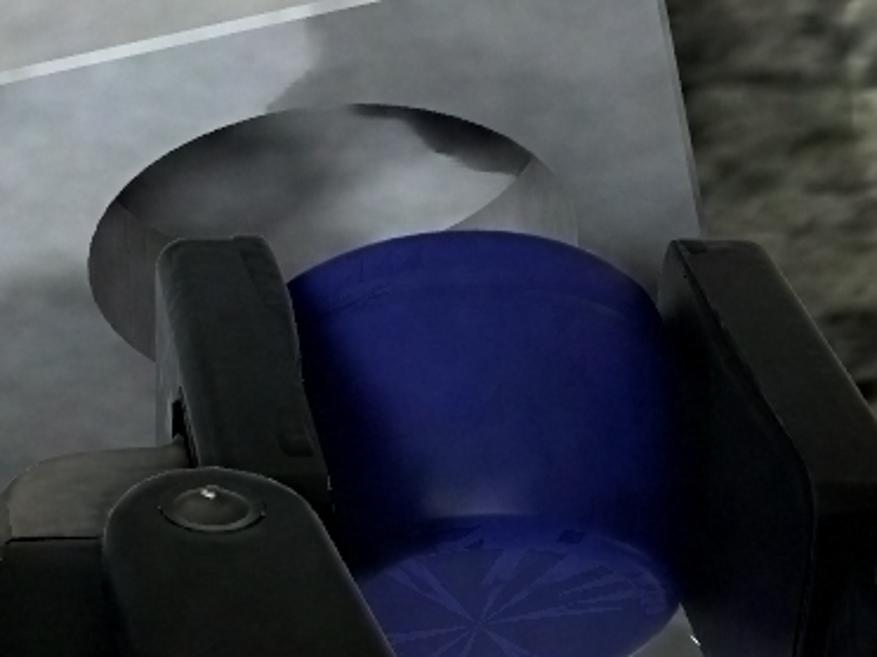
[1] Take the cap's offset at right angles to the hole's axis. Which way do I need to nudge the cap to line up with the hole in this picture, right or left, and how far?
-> Left, 7.5 mm
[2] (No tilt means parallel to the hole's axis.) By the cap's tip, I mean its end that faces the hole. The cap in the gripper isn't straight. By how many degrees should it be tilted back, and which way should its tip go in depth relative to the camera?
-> 3°, tip away from the camera
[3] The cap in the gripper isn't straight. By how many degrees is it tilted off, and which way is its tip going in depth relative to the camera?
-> 3°, tip toward the camera
